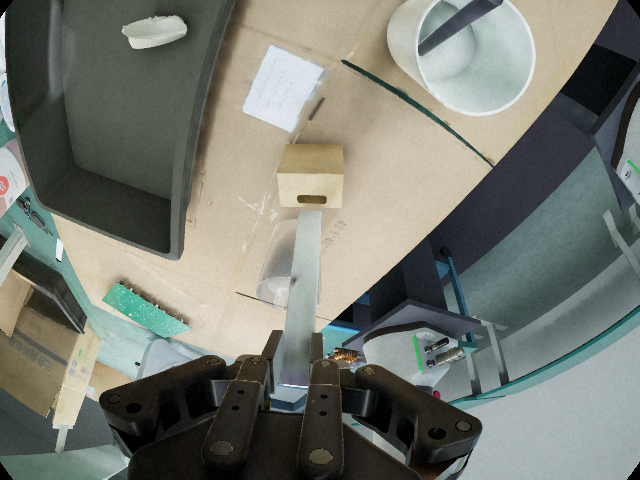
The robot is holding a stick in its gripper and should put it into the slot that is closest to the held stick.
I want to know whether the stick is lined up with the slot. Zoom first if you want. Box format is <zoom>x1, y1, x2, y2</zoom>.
<zoom>240, 160, 360, 280</zoom>
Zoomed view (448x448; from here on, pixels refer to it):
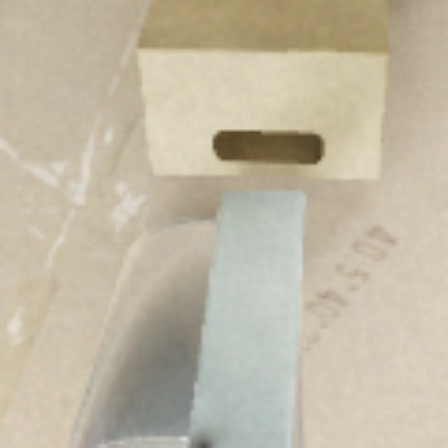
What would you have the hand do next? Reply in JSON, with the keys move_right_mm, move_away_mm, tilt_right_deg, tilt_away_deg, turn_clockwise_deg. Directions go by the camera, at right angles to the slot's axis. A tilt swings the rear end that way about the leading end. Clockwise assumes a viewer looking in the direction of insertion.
{"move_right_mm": 0.1, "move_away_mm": -13.7, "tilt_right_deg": 0, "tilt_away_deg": -1, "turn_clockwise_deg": 6}
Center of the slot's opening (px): (268, 147)
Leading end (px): (262, 195)
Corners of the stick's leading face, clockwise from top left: (220, 191), (303, 187), (304, 199), (222, 203)
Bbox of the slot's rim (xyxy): [212, 130, 324, 164]
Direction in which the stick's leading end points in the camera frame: [0.05, -0.74, 0.68]
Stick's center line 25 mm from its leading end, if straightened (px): (255, 267)
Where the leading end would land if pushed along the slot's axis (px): (263, 191)
